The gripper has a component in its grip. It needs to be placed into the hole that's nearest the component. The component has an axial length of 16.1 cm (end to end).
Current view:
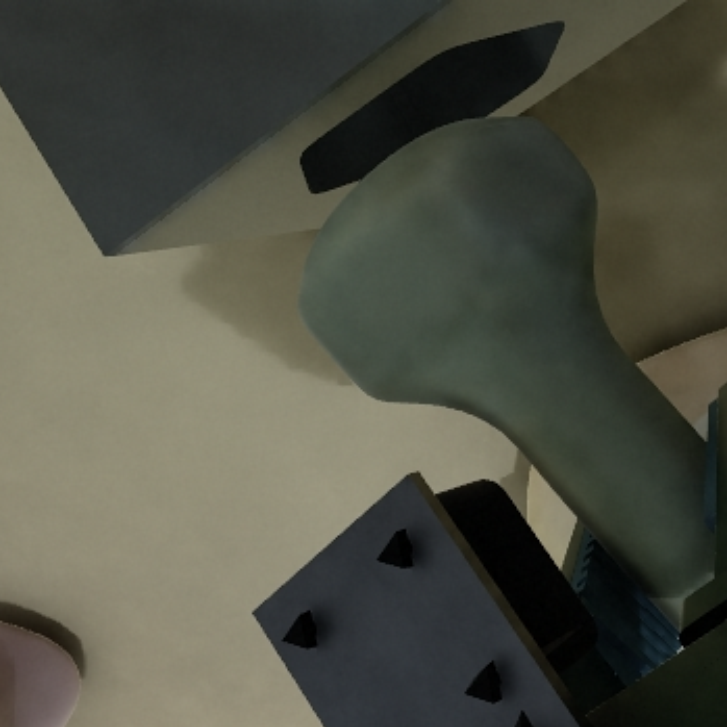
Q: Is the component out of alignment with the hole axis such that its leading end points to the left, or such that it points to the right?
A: Left
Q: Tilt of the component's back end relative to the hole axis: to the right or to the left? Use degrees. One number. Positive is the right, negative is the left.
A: 11
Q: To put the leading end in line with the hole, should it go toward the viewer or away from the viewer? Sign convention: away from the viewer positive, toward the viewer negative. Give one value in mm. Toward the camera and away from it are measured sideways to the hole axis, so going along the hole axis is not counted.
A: 15.0
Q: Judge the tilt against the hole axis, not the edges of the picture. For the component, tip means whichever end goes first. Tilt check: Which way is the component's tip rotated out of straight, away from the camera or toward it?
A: The tip is rotated 2° away from the camera.
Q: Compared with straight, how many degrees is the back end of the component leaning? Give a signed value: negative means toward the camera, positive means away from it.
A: -2°
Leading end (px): (381, 183)
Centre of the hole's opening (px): (433, 112)
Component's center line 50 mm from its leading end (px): (567, 395)
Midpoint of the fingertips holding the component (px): (694, 481)
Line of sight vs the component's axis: 76°
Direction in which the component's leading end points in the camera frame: [-0.66, -0.75, -0.07]
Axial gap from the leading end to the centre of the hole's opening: 10.2 mm
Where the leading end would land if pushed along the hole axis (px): (352, 132)
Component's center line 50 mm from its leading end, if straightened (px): (522, 426)
